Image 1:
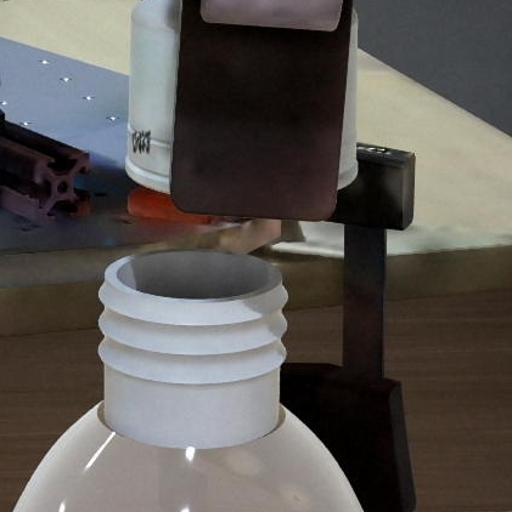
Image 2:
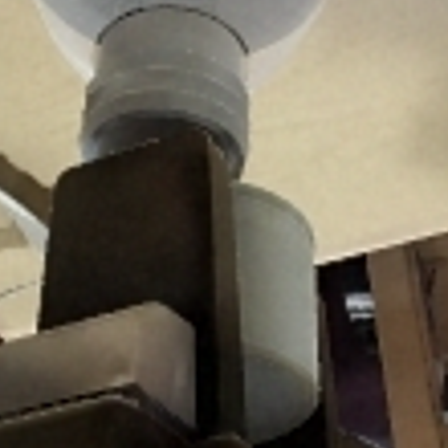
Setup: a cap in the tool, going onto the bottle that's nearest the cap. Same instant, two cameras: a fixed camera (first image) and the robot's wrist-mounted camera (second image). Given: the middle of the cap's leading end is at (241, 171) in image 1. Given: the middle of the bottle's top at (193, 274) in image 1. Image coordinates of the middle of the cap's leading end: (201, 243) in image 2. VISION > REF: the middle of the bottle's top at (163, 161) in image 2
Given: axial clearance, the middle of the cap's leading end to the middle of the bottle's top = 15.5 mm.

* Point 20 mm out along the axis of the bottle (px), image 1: (195, 137)
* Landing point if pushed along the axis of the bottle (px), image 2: (204, 156)
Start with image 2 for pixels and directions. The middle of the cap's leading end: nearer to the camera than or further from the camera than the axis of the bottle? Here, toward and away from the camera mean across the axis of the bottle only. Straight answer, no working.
Nearer
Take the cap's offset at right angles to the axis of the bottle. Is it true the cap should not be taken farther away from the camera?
No
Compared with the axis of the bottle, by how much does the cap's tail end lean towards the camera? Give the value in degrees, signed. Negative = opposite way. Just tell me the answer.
0.4
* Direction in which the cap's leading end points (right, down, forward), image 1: [-0.01, 0.96, 0.27]
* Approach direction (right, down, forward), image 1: [-0.01, 0.96, 0.28]
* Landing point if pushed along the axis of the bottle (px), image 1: (238, 277)
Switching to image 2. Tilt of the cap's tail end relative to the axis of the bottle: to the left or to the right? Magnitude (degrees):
0.3° left
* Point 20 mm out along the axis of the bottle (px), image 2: (155, 276)
